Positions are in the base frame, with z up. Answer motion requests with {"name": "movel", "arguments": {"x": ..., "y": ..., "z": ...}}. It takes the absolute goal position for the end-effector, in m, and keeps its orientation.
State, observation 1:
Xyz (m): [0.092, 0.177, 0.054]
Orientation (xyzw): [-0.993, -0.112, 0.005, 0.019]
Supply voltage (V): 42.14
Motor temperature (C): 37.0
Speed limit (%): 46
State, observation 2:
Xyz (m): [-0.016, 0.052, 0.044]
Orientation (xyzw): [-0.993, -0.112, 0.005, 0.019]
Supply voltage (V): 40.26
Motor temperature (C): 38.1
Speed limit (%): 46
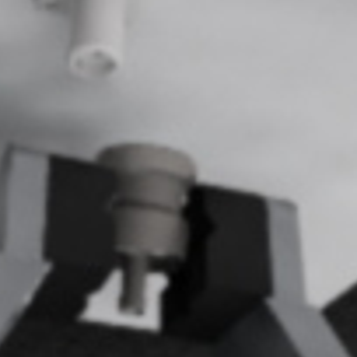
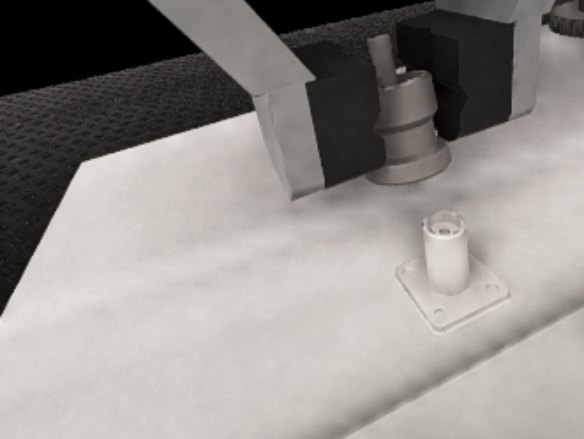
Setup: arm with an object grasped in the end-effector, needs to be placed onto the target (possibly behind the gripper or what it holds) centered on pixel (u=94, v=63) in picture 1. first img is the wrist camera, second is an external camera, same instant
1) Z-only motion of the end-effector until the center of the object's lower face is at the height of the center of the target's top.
{"name": "movel", "arguments": {"x": -0.016, "y": 0.052, "z": 0.027}}
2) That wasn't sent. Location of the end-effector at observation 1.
[0.092, 0.177, 0.054]
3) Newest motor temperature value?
38.1 C
